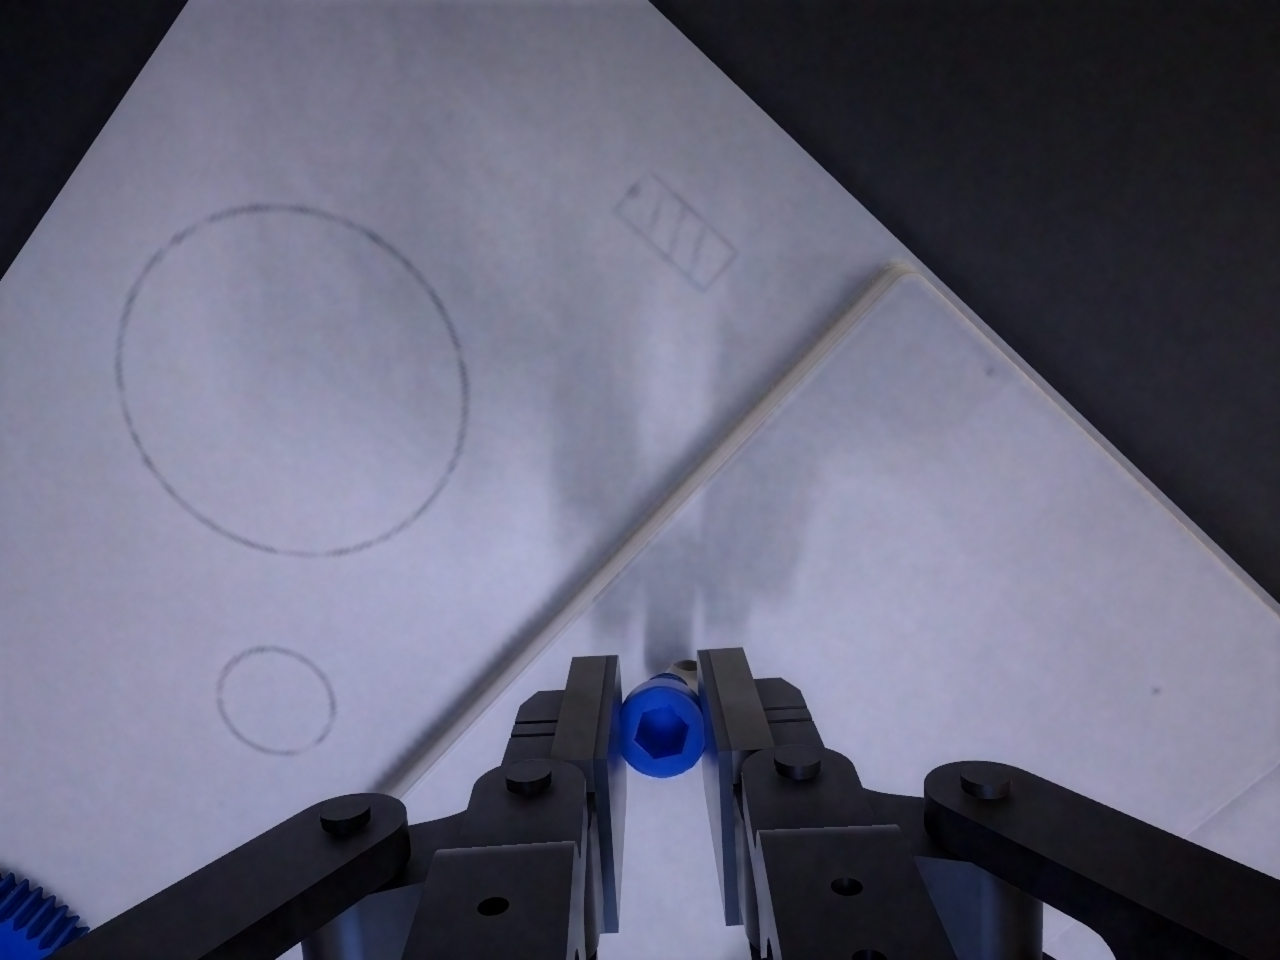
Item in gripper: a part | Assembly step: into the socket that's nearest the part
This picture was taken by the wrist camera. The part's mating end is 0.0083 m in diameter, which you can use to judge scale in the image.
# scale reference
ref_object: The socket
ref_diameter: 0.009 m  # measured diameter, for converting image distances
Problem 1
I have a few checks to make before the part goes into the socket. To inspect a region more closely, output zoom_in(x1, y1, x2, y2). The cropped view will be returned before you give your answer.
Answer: zoom_in(580, 610, 860, 890)
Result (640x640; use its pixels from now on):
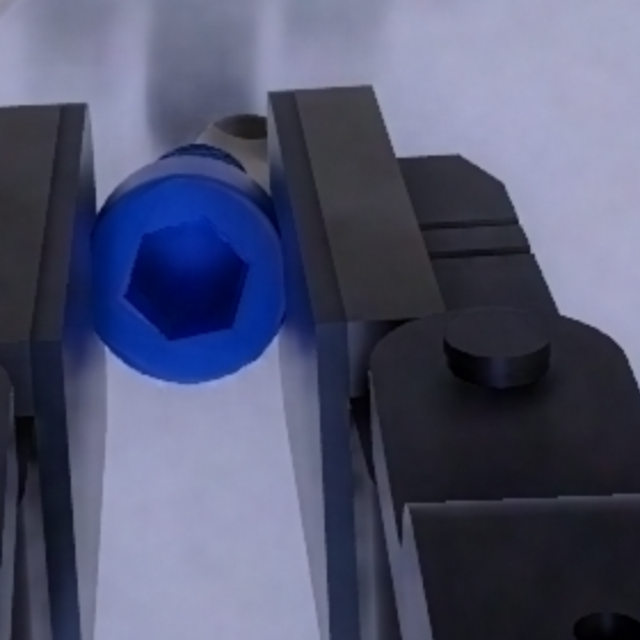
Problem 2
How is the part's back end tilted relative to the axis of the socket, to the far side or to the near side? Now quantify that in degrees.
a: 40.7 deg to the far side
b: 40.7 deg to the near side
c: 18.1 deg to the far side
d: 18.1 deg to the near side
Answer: d
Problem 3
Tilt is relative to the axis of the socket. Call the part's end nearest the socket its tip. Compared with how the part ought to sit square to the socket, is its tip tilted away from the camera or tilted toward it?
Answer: Away from the camera
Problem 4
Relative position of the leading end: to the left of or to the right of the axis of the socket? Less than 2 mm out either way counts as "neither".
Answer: Left
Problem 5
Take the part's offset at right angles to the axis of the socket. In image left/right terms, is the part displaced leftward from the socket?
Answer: Yes
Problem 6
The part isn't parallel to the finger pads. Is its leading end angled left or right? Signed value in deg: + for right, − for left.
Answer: 2.6
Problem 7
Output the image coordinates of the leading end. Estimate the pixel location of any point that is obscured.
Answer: (197, 199)
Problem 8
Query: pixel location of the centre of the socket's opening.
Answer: (248, 170)
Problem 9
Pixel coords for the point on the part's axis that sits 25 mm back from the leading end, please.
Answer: (186, 271)
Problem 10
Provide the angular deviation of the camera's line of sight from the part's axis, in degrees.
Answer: 10.3 deg
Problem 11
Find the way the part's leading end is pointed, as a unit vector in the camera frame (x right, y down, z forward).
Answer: [0.05, 0.03, 1.00]
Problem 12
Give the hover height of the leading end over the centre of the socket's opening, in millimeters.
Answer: 6 mm
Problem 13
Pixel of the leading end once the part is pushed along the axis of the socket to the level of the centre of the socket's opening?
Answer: (200, 163)
